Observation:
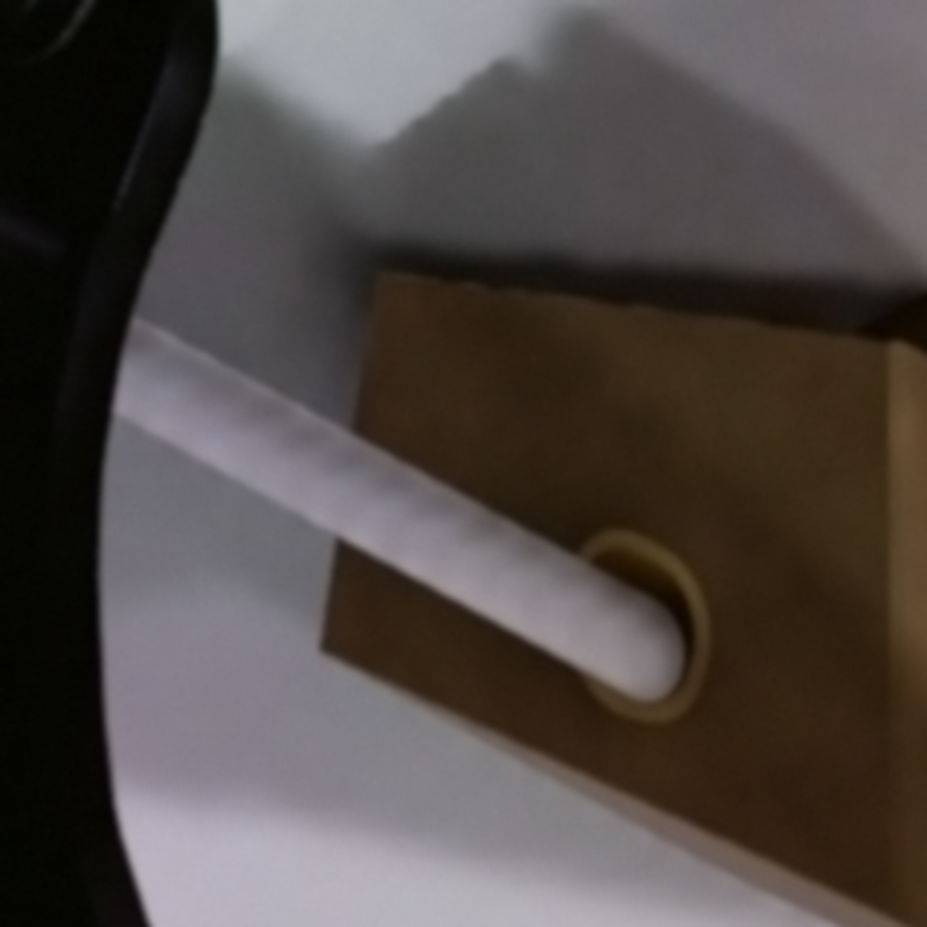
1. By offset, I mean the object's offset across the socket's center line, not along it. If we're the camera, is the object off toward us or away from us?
toward us
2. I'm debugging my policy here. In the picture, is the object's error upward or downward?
Downward
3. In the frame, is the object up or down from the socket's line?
It's down from the line in the frame.
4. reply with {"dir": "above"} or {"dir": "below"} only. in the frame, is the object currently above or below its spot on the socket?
{"dir": "below"}
